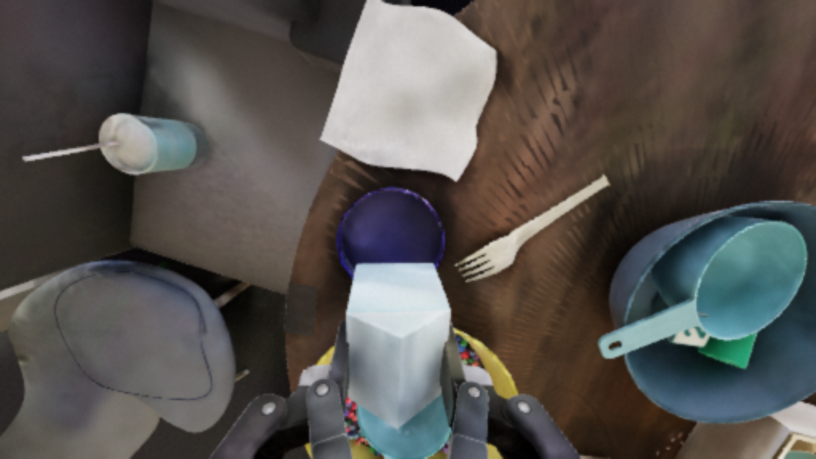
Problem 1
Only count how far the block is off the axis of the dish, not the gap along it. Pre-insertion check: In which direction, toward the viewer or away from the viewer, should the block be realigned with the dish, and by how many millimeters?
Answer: Toward the viewer, 15 mm
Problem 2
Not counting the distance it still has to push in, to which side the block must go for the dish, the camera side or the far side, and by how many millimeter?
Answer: To the camera side, 15 mm.
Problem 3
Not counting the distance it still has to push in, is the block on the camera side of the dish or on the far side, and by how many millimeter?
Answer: On the far side, 15 mm.
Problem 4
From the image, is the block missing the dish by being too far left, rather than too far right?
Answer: No
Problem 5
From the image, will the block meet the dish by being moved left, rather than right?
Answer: Yes
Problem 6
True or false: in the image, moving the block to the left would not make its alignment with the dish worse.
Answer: True
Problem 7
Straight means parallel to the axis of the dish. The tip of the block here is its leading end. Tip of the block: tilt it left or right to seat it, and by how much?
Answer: Right by 7°
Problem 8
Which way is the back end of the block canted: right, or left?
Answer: It's canted right.
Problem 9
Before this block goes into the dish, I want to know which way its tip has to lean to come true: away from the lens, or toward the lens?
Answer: Away from the lens
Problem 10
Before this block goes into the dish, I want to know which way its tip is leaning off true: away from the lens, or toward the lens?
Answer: Toward the lens
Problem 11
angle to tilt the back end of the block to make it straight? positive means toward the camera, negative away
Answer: +5°
